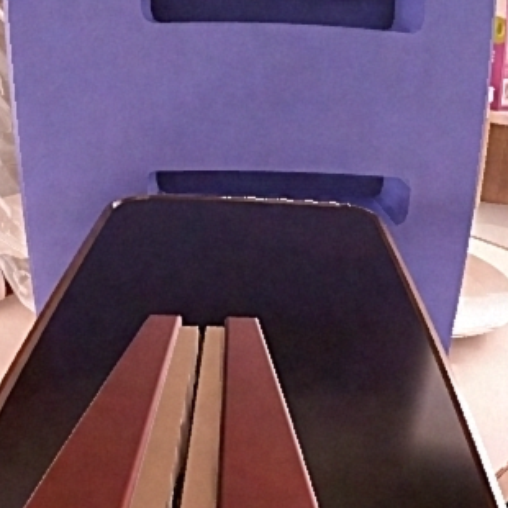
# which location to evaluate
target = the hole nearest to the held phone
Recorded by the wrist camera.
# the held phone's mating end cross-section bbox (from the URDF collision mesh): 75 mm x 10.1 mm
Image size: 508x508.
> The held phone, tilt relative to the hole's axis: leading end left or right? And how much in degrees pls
right, 4.1°

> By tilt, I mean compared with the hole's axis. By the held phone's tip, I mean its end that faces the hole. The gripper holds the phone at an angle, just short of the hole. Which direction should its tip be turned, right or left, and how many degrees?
Left, 4.1 degrees

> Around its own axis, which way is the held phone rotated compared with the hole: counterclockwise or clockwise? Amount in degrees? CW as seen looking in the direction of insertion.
clockwise, 0.9°

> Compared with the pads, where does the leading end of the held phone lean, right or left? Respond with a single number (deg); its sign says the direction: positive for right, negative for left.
1.4

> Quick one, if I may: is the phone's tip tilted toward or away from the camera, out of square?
Toward

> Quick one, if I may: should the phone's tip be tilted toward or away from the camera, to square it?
Away

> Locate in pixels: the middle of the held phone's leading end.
[243, 211]

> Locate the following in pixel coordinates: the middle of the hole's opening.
[281, 196]

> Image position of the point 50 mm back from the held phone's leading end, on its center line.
[240, 288]

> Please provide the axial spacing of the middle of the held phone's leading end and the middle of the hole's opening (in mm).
16 mm

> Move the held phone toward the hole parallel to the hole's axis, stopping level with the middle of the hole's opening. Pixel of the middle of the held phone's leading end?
[241, 196]
